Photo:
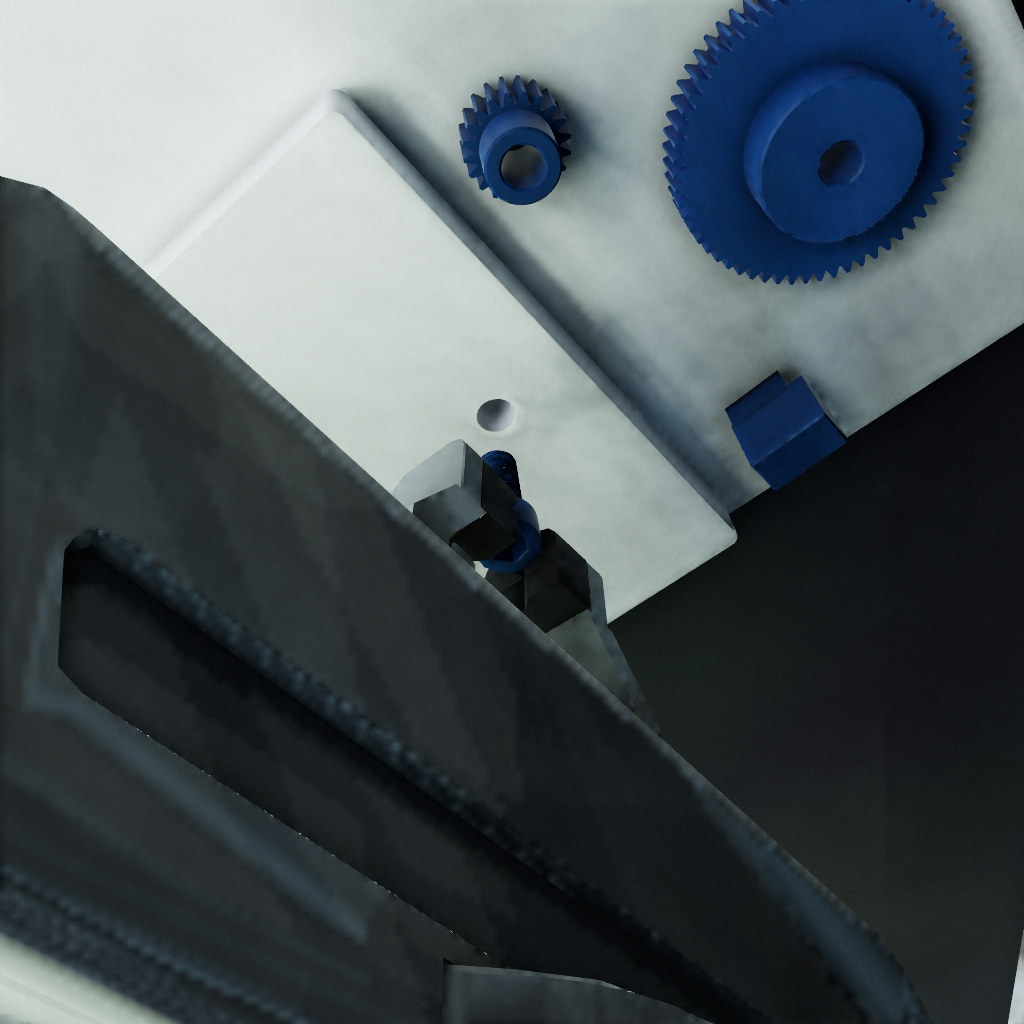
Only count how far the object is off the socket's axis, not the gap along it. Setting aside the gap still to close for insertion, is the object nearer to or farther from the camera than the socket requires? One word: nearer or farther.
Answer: nearer
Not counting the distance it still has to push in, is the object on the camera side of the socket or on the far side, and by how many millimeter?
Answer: On the camera side, 8.5 mm.
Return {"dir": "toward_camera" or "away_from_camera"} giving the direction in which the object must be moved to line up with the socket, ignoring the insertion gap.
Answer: {"dir": "away_from_camera"}
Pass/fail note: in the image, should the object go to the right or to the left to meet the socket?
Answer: To the right
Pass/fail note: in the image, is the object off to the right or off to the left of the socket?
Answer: Off to the left
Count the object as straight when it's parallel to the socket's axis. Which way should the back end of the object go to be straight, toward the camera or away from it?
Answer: Away from the camera, by 5°.
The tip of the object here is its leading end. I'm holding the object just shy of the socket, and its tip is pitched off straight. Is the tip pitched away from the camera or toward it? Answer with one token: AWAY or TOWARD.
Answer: AWAY
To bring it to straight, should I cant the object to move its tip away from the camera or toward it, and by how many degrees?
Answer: Tip toward the camera, 5°
